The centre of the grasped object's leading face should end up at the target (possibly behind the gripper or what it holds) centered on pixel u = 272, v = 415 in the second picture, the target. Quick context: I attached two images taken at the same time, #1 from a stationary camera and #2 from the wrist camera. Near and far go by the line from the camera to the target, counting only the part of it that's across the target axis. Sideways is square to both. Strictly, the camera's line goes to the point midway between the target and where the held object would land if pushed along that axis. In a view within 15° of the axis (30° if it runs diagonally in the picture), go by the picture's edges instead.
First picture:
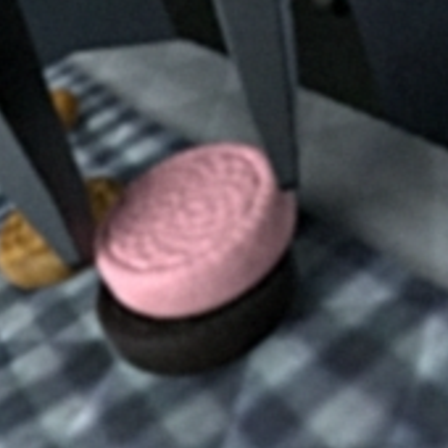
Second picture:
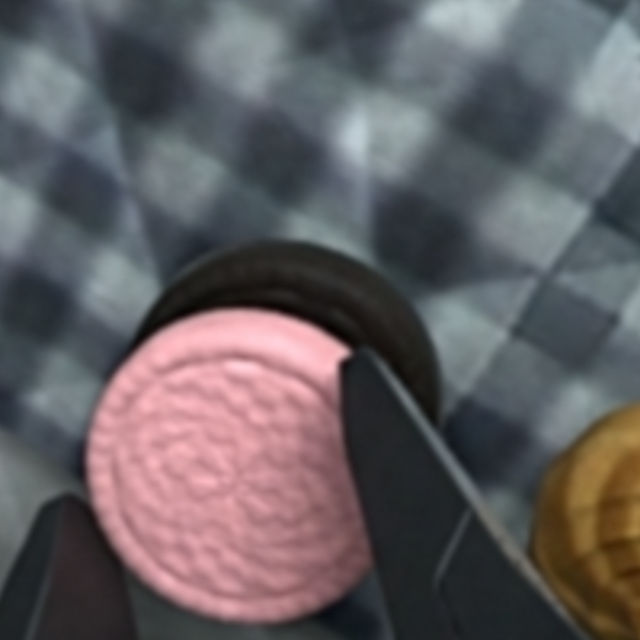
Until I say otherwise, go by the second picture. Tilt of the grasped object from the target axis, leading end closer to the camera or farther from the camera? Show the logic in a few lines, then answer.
If it were straight, the grasped object would be seen about 30° from end-on
It's seen about 25° from end-on
Its back end leans 30 - 25 = 5° closer to the camera, so its leading end points farther from the camera
Answer: Farther
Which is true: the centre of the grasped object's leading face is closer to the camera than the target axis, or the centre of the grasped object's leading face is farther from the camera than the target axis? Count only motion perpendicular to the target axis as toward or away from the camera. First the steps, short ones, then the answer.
The second picture: leading end at (251, 454), target at (272, 415)
The first picture: leading end at (203, 241), target at (185, 265)
Let g be the gap along the axis, d the offset away from the second picture's camera, and s the offset to the right in the second picture
s ≈ -0.1 mm
In the second picture it looks 5.8 mm out along the axis: 0.47 g + 0.88 d = 5.8
In the first picture it looks 2.7 mm out along the axis: 0.82 g + 0.18 d + 0.54 s = 2.7
Solving: g = 2.2 mm, d = 5.4 mm
Answer: Farther
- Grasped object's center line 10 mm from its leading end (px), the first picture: (181, 205)
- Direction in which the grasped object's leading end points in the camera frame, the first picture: [0.46, 0.79, 0.41]
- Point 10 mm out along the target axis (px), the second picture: (255, 450)
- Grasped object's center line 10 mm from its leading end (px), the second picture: (234, 485)
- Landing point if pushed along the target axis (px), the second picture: (255, 447)
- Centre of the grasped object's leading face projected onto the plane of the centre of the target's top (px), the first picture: (207, 250)
